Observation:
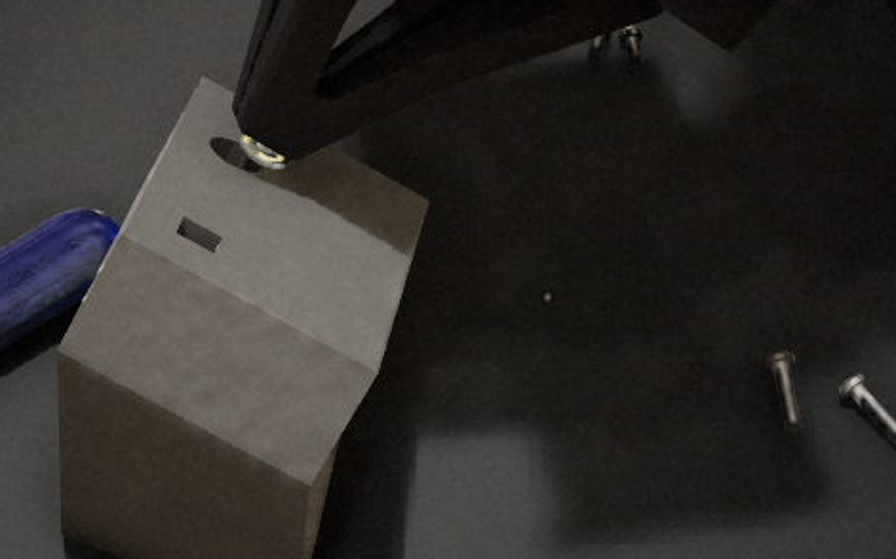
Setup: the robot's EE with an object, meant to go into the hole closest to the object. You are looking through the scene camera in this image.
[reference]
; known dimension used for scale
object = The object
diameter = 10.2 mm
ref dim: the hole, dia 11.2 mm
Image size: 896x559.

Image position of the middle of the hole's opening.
(236, 154)
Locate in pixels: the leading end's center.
(260, 157)
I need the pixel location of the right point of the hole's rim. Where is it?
(262, 169)
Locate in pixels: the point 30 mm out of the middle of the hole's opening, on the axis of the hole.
(311, 21)
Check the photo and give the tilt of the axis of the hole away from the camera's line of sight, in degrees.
68°
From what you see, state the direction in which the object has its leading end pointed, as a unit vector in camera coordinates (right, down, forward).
[-0.47, 0.79, 0.39]
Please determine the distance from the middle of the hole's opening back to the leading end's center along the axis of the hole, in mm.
2 mm
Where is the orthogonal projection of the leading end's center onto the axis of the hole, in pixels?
(242, 144)
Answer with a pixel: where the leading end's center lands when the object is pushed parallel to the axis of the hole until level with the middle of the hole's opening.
(254, 167)
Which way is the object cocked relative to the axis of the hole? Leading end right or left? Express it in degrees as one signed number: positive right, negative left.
0
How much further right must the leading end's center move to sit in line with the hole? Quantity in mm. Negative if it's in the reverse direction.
-4
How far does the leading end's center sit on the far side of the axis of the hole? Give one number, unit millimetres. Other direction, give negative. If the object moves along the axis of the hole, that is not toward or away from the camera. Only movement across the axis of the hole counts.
-1
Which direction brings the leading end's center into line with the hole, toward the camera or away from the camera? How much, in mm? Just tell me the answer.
away, 1 mm
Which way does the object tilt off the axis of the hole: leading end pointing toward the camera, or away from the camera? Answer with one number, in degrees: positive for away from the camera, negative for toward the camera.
0
